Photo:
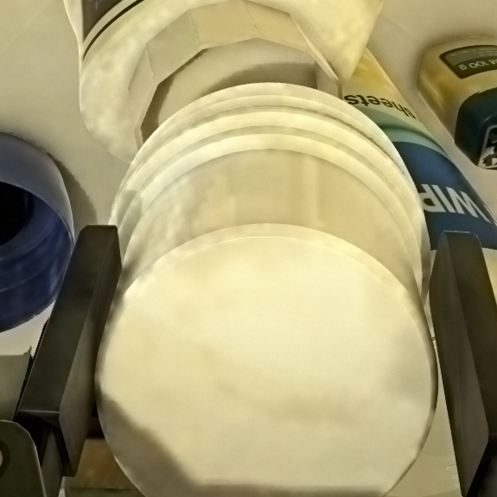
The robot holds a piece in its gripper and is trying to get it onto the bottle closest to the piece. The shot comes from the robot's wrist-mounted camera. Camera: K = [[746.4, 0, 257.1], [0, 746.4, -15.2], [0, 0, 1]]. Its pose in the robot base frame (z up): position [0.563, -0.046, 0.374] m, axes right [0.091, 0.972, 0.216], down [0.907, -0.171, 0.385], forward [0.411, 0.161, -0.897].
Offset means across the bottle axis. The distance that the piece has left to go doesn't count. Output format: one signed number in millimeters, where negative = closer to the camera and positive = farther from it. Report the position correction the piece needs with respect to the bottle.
1

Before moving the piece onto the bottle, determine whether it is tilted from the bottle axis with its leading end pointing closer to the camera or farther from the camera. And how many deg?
18 deg farther

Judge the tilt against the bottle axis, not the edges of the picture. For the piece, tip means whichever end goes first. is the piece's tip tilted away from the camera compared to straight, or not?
yes

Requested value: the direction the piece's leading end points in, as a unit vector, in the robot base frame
[0.28, 0.19, -0.94]

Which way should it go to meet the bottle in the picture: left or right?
Right

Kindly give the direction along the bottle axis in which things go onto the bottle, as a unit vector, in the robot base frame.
[0.00, 0.00, -1.00]

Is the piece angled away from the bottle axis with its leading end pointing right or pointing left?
right

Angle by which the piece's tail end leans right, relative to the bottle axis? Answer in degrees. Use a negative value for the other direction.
-8

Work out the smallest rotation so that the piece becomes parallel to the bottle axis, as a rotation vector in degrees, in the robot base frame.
[-11, 16, 0]

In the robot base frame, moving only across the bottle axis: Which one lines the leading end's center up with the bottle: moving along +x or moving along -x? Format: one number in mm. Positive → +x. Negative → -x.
1

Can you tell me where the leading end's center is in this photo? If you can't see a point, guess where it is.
(265, 220)

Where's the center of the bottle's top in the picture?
(243, 131)

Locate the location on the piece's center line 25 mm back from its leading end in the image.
(265, 273)

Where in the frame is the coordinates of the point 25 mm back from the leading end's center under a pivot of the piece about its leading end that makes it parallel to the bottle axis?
(291, 296)

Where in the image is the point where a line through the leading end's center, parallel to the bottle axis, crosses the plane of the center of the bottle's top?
(235, 130)
